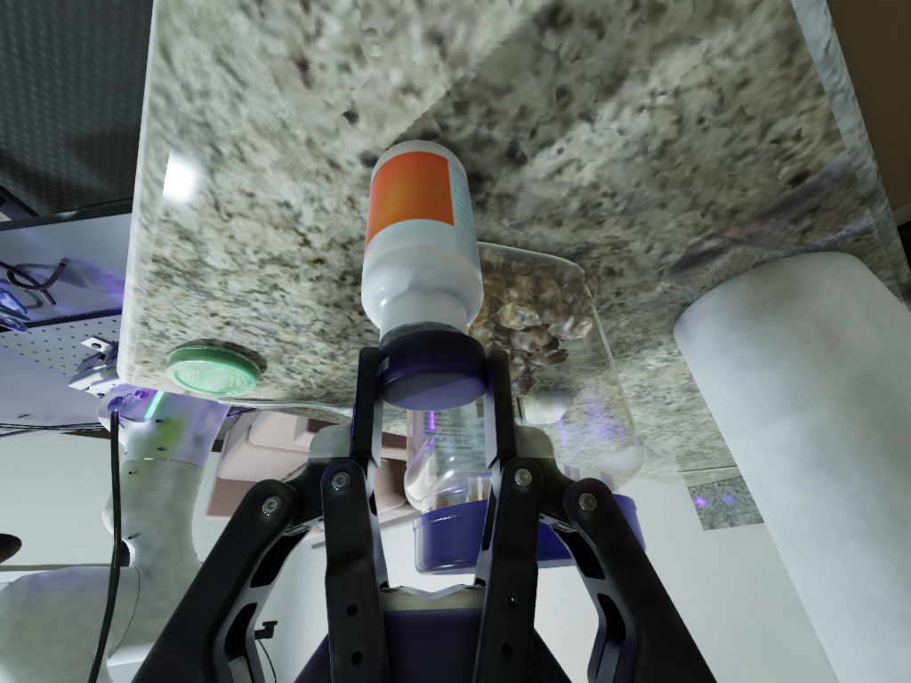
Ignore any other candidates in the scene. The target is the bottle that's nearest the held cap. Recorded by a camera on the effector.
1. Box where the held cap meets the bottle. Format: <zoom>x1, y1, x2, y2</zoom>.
<zoom>340, 230, 540, 430</zoom>
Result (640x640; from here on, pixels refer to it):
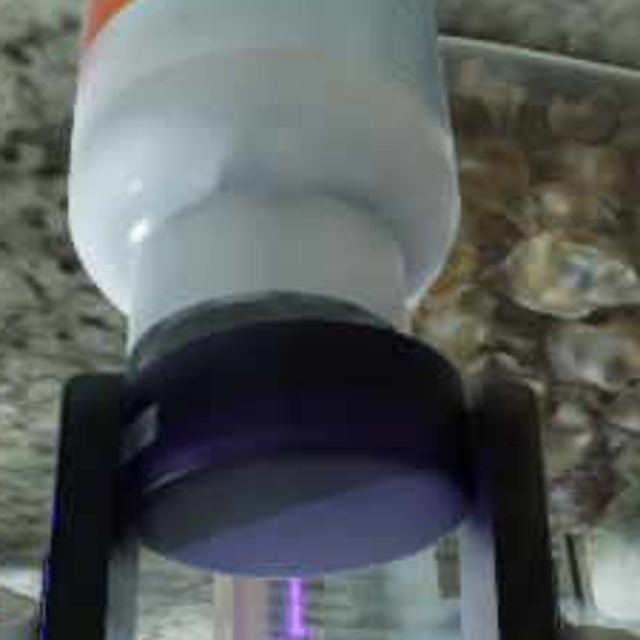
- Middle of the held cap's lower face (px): (295, 404)
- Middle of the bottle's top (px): (271, 375)
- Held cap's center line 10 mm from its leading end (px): (299, 482)
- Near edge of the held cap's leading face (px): (294, 315)
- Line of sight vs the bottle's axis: 58 degrees
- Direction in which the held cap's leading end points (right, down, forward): [-0.07, -0.87, 0.50]
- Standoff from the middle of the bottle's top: 4 mm
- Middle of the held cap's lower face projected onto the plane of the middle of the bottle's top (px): (294, 374)
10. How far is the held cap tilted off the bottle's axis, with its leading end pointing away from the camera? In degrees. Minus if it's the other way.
-3
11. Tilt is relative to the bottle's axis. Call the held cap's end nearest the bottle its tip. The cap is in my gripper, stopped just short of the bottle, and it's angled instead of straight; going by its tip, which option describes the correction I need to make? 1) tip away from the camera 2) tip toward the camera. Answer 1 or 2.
1
